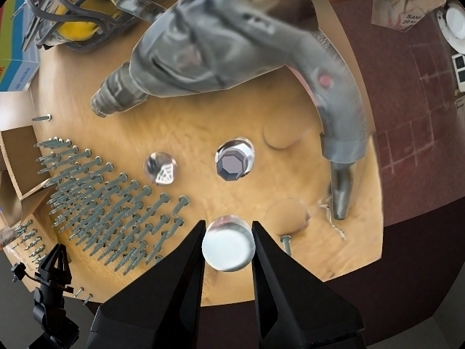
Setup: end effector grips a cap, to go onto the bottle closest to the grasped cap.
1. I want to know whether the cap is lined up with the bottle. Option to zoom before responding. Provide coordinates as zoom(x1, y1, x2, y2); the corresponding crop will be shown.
zoom(130, 120, 310, 300)
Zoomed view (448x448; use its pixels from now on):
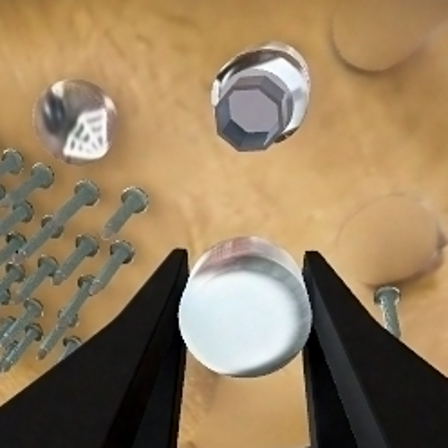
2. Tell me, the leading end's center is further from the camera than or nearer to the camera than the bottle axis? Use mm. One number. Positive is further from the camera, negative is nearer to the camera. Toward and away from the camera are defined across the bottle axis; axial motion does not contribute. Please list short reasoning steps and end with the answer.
Leading end at (246, 292), bottle at (248, 118)
Gap along the axis ≈ 46.5 mm
Pushed straight on, it lands at (267, 208)
Its miss has a component of 78.7 px further from the camera
Scale that way ≈ 3.05 px/mm
Offset = 78.7 / 3.05 = 25.8 mm
So: 25.8
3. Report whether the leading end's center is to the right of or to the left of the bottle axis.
right
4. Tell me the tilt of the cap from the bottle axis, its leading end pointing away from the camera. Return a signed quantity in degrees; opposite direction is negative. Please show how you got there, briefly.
If it were straight, the cap would be seen about 36° from end-on
It's seen about 17° from end-on
Its rear end leans 36 - 17 = 19° nearer to the camera, so its leading end points further from the camera
So: 19
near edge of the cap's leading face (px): (265, 239)
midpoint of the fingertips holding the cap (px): (245, 269)
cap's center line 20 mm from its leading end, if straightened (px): (231, 349)
